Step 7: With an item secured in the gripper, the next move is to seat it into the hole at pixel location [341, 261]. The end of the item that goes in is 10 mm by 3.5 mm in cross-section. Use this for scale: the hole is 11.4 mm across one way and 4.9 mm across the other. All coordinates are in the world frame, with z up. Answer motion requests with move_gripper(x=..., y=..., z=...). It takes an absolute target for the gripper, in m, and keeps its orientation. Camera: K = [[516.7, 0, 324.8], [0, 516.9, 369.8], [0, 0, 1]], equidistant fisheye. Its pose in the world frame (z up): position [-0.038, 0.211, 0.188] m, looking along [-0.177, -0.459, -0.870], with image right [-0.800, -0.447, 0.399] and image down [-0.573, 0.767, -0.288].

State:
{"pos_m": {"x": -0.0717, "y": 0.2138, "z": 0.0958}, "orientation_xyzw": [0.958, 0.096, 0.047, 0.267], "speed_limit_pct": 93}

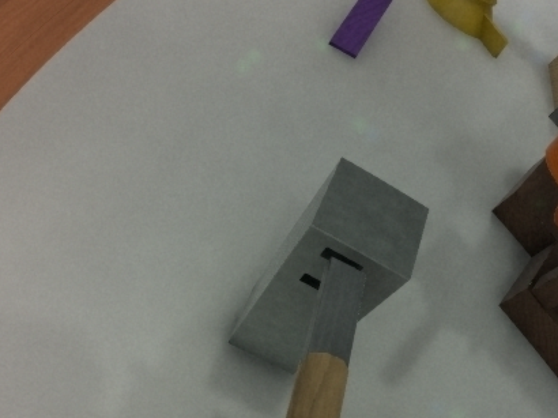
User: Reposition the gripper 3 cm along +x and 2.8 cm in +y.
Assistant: move_gripper(x=-0.0417, y=0.2418, z=0.0958)

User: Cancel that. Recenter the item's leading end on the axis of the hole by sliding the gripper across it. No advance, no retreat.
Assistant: move_gripper(x=-0.0718, y=0.2138, z=0.0885)

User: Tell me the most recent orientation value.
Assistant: [0.958, 0.096, 0.047, 0.267]
